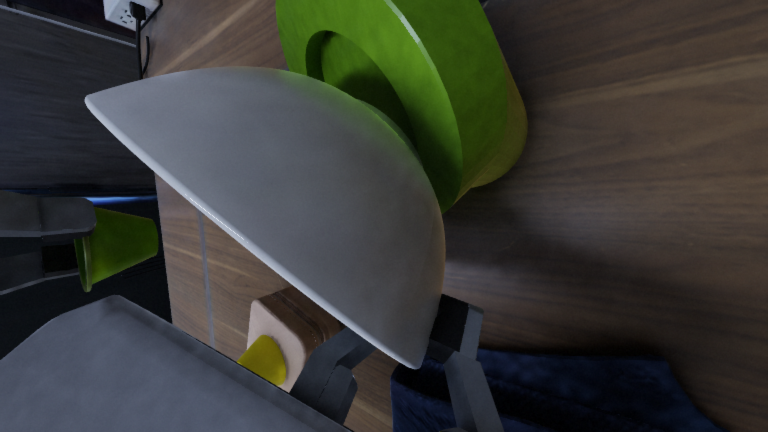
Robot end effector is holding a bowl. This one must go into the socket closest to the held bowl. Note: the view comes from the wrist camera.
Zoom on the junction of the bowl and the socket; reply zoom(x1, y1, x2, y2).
zoom(180, 10, 580, 410)
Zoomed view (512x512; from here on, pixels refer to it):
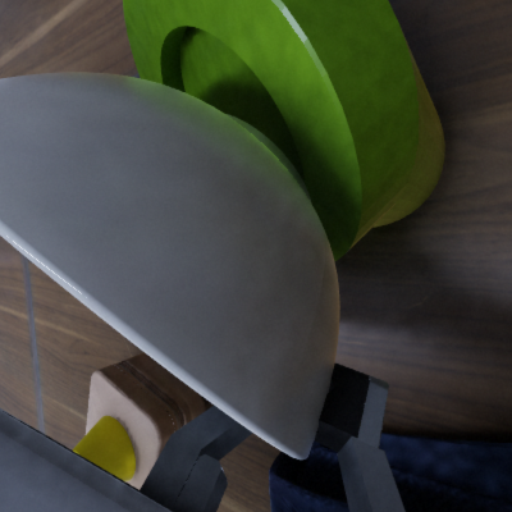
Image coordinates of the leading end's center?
(250, 180)
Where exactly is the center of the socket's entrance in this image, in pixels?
(228, 145)
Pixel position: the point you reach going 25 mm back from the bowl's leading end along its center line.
(208, 225)
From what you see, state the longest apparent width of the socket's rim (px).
229
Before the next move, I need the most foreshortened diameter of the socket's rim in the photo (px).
96
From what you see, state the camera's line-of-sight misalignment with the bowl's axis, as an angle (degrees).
63
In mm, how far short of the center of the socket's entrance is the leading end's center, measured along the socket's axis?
4.6 mm
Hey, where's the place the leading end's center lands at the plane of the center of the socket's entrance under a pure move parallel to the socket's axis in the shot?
(258, 174)
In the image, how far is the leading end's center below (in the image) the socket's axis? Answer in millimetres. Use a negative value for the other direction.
15.8
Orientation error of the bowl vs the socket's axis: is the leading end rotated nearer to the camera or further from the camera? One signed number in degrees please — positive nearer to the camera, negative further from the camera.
-3
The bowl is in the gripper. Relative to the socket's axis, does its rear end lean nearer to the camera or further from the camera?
nearer
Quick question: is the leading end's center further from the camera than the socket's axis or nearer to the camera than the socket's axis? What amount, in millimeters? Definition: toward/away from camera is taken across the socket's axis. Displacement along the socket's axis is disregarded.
7.9 mm nearer
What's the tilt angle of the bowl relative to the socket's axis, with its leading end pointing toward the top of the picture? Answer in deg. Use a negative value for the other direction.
8
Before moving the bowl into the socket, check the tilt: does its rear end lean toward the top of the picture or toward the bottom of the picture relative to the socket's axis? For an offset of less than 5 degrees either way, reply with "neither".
down
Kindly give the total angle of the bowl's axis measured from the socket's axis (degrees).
8
